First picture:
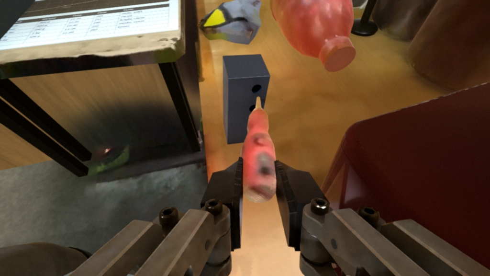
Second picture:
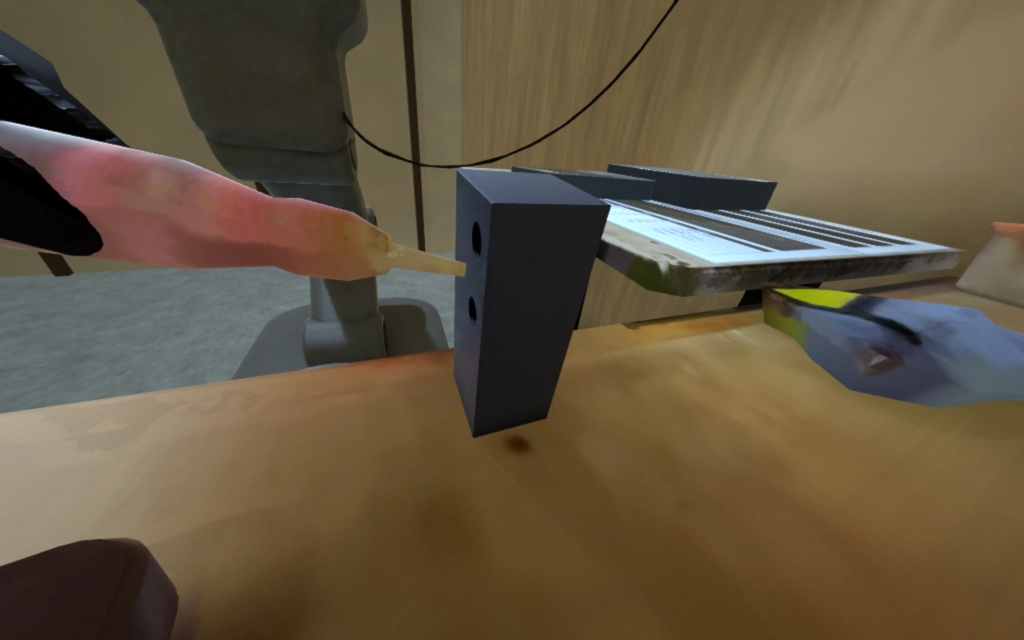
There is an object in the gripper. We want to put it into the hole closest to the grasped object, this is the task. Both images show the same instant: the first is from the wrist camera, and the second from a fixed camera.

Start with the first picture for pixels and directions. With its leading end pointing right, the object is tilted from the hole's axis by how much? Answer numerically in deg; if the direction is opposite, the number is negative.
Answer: 10
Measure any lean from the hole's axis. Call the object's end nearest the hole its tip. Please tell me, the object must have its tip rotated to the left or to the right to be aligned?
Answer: To the left.
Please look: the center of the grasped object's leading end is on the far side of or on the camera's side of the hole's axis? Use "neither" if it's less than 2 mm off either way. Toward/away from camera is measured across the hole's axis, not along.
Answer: Far side
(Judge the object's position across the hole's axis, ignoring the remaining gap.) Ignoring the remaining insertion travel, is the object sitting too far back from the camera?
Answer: Yes.
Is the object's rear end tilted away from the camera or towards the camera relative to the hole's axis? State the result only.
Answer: Towards
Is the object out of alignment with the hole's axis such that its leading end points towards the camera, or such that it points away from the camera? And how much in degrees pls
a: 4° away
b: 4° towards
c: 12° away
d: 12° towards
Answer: c
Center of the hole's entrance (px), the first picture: [256, 89]
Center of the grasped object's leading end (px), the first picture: [258, 98]
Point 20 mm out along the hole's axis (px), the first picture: [263, 106]
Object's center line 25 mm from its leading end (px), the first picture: [258, 117]
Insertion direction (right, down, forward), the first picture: [-0.20, -0.78, 0.59]
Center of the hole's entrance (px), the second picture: [476, 240]
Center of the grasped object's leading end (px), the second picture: [465, 269]
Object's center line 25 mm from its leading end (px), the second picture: [362, 252]
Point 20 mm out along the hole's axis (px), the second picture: [393, 243]
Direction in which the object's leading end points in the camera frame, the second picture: [0.96, 0.12, 0.25]
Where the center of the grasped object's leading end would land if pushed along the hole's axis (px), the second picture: [476, 269]
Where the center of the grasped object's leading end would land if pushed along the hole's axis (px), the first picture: [257, 95]
